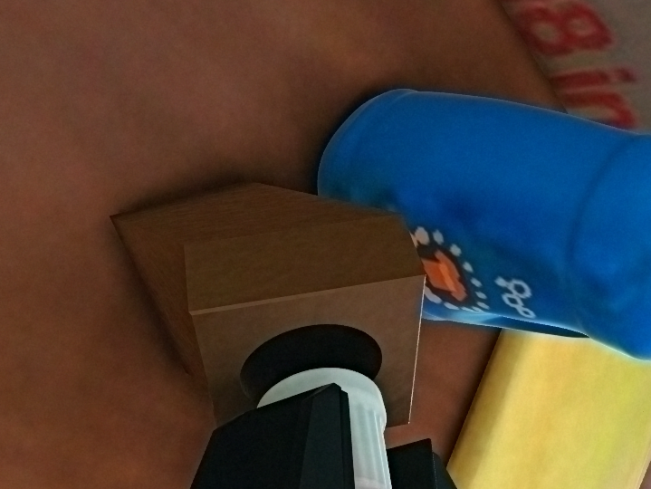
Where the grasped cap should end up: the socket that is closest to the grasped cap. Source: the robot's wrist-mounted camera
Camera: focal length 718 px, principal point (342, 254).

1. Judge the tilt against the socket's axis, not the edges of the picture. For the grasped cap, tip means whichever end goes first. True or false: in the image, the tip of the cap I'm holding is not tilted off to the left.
True

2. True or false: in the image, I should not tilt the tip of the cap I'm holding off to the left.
False

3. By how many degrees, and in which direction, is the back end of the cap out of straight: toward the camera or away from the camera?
4°, toward the camera

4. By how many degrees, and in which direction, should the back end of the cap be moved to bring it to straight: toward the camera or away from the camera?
4°, away from the camera

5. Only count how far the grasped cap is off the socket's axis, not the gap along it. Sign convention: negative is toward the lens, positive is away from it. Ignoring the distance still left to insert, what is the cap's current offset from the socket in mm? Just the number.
6
